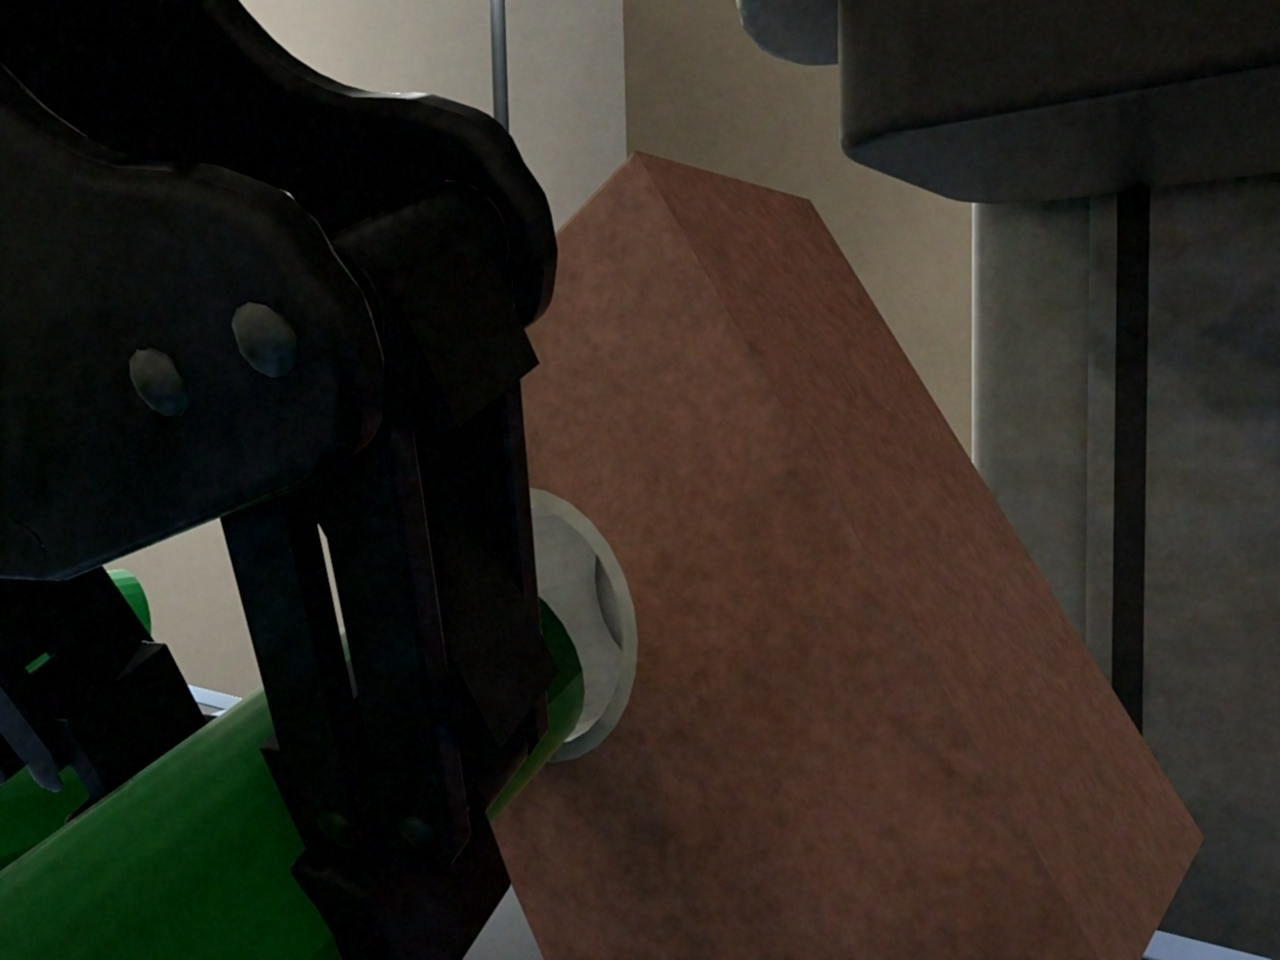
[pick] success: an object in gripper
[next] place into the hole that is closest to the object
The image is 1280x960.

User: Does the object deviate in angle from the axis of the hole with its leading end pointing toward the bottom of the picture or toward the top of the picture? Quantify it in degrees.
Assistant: 19° up
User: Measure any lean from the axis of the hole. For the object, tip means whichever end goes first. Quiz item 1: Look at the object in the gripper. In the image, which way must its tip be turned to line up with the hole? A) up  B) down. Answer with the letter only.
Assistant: B
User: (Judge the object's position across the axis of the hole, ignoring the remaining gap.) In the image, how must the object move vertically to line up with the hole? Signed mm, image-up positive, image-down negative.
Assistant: +3.4 mm
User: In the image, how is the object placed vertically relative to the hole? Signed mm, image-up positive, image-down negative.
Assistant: -3.4 mm
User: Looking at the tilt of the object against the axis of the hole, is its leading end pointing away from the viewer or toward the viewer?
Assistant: Away
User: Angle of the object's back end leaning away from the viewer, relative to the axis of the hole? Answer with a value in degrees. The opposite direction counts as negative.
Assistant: -4
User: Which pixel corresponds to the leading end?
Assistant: (487, 661)
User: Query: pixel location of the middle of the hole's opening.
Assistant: (527, 624)
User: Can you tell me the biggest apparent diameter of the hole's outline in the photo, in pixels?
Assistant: 243
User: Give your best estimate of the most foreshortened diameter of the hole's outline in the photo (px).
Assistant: 172
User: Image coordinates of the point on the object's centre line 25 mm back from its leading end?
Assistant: (369, 767)
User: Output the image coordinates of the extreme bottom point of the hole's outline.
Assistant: (558, 744)
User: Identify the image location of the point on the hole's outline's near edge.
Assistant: (616, 598)
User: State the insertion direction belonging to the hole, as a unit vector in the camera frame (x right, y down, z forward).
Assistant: [0.60, -0.08, 0.79]
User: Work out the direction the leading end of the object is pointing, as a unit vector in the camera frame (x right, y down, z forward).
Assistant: [0.43, -0.36, 0.83]
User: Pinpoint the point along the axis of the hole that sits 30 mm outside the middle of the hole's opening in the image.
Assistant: (356, 670)
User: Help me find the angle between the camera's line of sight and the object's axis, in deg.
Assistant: 46
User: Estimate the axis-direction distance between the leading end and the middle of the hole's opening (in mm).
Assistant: 8.4
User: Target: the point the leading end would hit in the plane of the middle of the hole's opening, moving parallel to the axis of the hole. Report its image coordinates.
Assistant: (529, 648)
